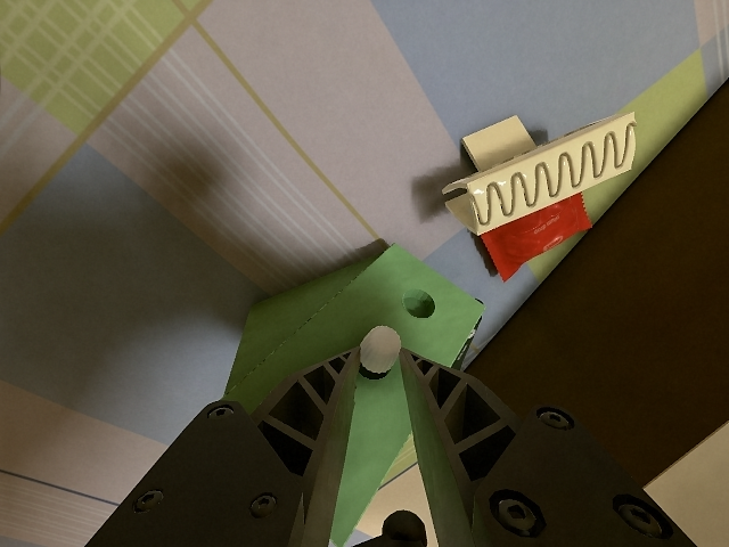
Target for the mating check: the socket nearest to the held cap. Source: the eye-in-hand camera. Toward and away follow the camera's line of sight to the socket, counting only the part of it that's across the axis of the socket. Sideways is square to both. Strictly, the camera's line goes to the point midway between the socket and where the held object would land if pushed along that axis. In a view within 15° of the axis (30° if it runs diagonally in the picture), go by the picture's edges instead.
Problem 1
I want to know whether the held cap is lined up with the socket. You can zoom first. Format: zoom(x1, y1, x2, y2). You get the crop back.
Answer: zoom(320, 320, 440, 440)
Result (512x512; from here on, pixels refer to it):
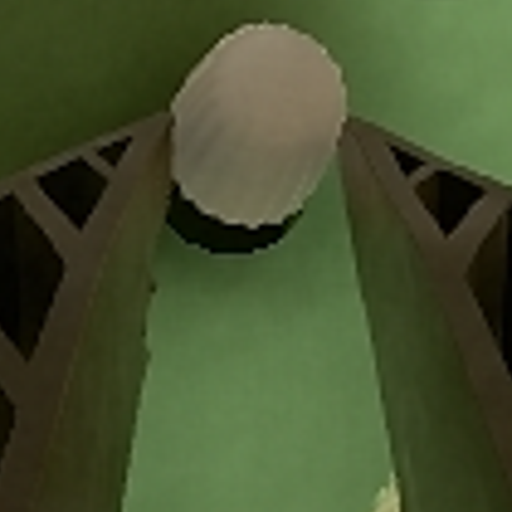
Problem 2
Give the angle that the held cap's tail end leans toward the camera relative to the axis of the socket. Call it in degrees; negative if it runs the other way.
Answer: -1
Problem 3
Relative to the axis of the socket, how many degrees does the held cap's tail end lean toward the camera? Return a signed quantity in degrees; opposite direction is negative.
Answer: -1
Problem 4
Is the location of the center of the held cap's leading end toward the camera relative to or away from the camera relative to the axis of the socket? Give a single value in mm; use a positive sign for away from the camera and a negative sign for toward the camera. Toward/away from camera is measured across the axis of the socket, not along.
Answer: -2
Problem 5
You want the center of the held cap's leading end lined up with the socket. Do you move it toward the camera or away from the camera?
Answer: Away
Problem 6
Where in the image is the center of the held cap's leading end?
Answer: [242, 145]
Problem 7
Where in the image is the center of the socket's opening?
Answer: [226, 166]
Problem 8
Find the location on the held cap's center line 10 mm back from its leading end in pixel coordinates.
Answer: [269, 100]
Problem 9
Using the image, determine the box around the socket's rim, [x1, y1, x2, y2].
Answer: [141, 86, 309, 253]
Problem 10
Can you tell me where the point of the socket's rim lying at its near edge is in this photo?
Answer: [182, 238]
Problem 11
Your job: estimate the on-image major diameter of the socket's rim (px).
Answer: 177
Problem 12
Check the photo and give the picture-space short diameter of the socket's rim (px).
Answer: 159
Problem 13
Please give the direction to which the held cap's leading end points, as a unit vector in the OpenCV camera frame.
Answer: [-0.20, 0.61, 0.77]
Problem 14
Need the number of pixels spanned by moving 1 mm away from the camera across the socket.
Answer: 9.2
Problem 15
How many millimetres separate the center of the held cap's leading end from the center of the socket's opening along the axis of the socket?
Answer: 10 mm
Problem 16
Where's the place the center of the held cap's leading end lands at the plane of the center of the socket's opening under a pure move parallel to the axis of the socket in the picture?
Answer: [220, 182]
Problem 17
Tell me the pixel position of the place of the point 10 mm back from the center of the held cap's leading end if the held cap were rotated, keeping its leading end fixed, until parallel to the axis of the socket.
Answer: [269, 101]
